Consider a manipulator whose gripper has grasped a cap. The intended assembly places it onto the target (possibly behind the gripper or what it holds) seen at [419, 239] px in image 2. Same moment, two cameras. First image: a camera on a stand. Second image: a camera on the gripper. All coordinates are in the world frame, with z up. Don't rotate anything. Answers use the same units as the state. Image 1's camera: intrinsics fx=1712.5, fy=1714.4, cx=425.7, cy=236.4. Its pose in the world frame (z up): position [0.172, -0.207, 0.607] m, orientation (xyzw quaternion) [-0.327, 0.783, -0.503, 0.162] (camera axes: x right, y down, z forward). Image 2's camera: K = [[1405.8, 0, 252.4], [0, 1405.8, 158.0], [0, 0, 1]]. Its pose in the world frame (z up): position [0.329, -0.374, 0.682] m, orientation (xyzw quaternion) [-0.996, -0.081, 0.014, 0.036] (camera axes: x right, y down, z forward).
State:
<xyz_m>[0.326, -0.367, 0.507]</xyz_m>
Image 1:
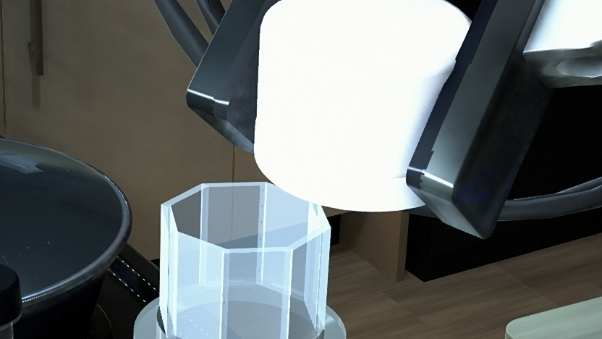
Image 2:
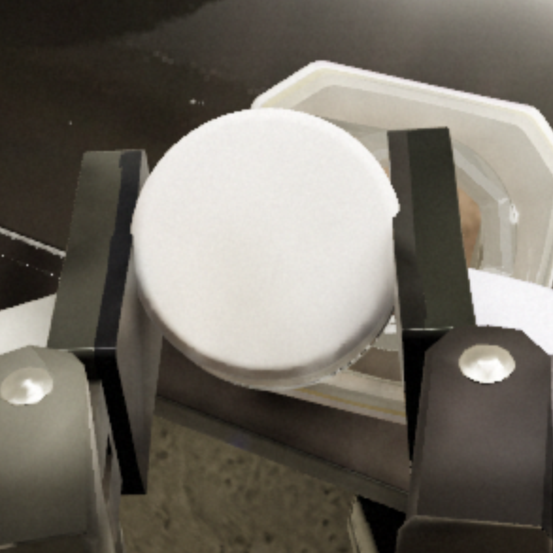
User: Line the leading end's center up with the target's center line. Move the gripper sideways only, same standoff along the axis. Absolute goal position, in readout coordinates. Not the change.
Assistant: [0.344, -0.361, 0.507]
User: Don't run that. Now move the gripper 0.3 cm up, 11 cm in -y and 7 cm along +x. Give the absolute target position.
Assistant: [0.396, -0.477, 0.510]
